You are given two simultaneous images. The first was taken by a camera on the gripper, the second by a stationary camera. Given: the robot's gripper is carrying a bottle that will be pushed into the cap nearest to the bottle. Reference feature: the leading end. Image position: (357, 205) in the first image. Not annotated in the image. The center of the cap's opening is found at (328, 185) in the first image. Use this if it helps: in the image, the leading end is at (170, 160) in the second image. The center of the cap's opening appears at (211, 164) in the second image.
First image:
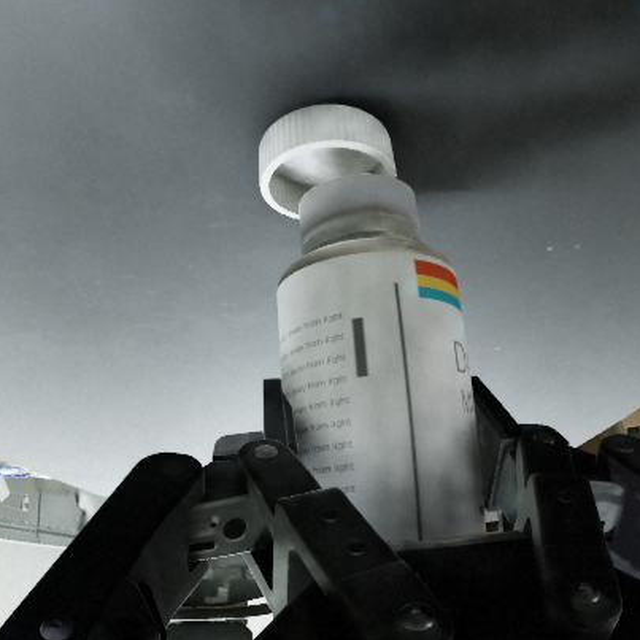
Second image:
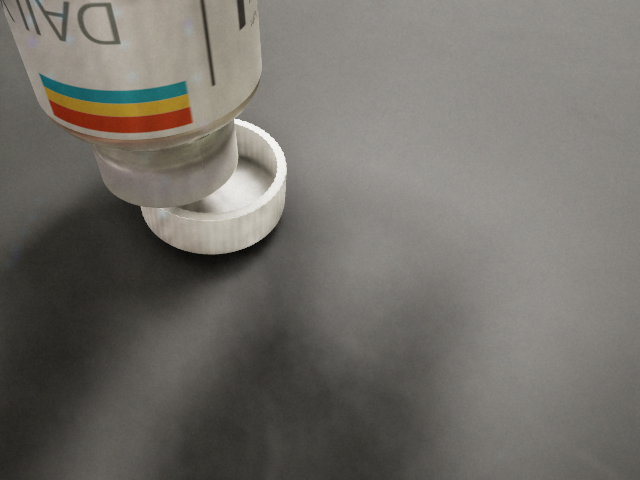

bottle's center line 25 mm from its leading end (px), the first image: (366, 283)
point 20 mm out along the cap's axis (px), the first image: (334, 244)
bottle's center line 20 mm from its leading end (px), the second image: (156, 94)
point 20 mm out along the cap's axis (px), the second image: (207, 103)
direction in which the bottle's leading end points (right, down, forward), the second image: [-0.01, 0.67, 0.74]
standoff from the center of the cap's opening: 3.2 mm
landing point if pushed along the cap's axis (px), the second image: (171, 168)
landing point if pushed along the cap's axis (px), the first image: (355, 196)
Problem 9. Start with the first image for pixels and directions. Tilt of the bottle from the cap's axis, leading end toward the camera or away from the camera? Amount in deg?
toward, 5.1°
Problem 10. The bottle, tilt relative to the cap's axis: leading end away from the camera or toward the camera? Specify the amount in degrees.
toward, 5.1°
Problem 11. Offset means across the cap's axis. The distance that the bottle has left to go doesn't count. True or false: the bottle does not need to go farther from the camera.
True
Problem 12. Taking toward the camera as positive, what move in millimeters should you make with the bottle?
7.1 mm
